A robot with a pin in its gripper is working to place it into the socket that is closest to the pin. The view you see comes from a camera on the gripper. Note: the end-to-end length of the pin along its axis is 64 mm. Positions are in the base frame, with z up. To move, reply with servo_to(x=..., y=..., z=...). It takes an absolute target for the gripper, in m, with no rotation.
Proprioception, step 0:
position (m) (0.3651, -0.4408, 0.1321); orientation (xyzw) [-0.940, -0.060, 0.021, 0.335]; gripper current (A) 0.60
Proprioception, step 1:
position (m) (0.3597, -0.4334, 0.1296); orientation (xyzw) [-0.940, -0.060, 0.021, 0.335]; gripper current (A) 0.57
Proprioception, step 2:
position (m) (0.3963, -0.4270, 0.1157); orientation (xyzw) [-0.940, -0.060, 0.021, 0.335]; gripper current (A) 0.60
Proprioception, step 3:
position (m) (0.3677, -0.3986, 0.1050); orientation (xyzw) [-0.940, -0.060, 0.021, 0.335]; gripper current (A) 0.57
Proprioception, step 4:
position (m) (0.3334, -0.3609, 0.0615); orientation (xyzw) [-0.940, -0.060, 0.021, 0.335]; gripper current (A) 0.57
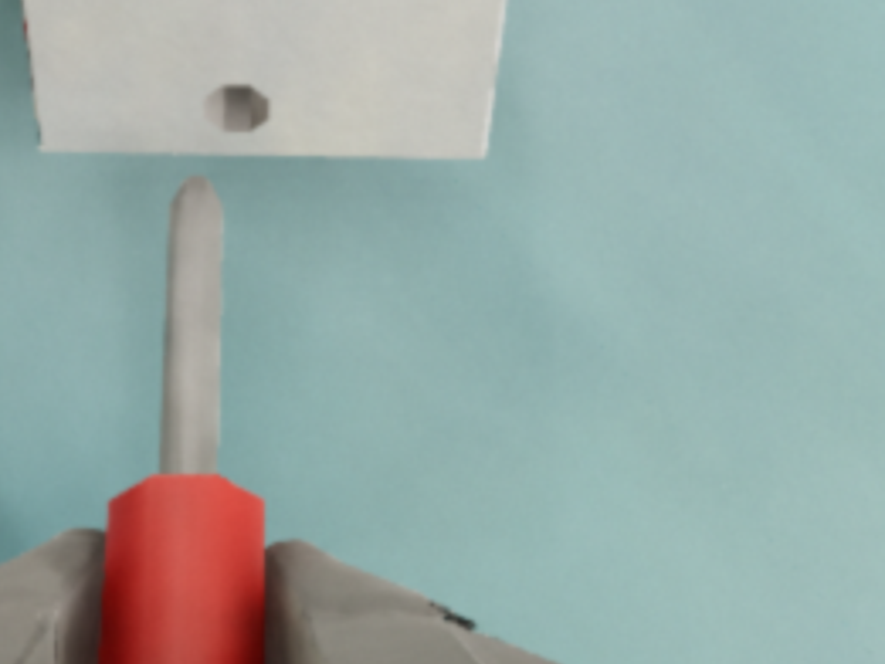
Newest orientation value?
[-0.940, -0.060, 0.021, 0.335]
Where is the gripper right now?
(0.3334, -0.3609, 0.0615)
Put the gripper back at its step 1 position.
servo_to(x=0.3597, y=-0.4334, z=0.1296)
